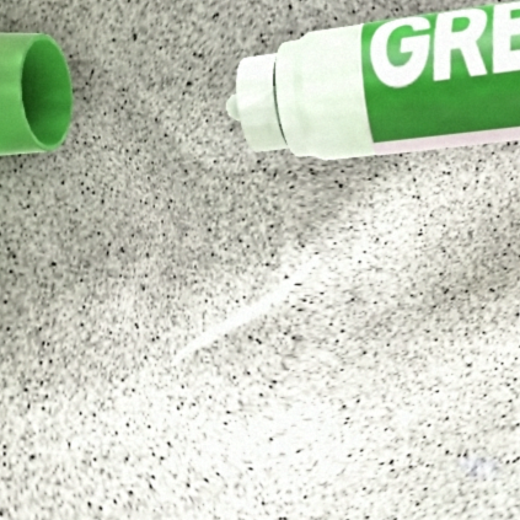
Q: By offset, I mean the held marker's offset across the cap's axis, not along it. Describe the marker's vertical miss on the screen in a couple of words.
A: Too far down

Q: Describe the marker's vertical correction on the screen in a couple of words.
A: Move it up

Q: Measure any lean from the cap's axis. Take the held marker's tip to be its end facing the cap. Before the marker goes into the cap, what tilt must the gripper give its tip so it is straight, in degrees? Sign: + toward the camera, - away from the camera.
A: +6°

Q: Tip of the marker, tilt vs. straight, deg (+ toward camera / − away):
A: -6°

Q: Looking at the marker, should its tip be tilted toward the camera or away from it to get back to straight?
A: toward

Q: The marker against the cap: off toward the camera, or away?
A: away

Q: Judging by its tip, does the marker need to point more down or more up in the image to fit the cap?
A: up

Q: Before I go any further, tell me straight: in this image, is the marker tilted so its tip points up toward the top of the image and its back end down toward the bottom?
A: No

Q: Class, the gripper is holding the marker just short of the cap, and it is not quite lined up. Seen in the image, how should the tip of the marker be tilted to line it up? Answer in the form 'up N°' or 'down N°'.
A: up 5°
